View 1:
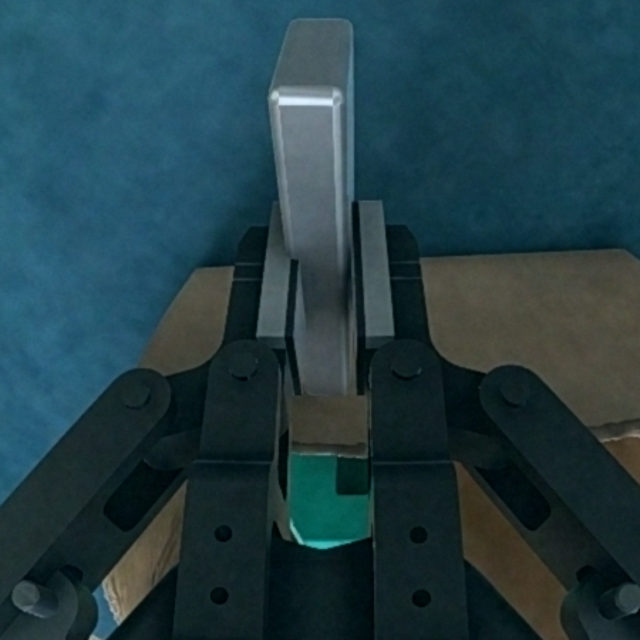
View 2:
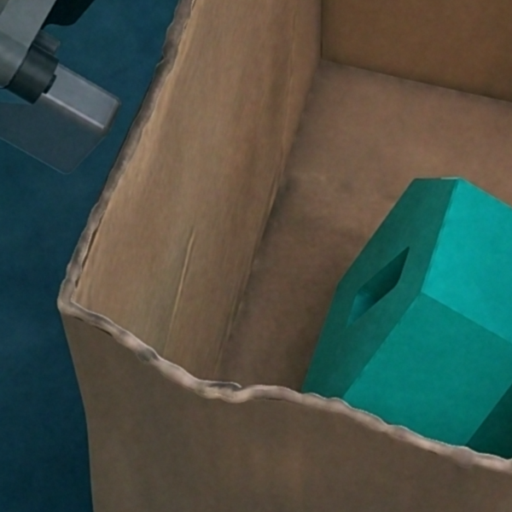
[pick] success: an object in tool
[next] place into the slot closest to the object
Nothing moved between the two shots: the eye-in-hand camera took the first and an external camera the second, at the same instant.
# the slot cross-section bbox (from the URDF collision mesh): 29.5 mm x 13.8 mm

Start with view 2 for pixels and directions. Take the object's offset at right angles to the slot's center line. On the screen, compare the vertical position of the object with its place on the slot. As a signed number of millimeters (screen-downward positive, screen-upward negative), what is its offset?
+2.7 mm

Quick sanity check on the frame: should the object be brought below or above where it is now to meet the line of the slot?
Above

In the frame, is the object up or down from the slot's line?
It's down from the line in the frame.

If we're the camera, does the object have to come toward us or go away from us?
away from us

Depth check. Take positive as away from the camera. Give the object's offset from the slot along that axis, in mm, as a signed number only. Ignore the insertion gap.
-5.0

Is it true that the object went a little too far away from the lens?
No
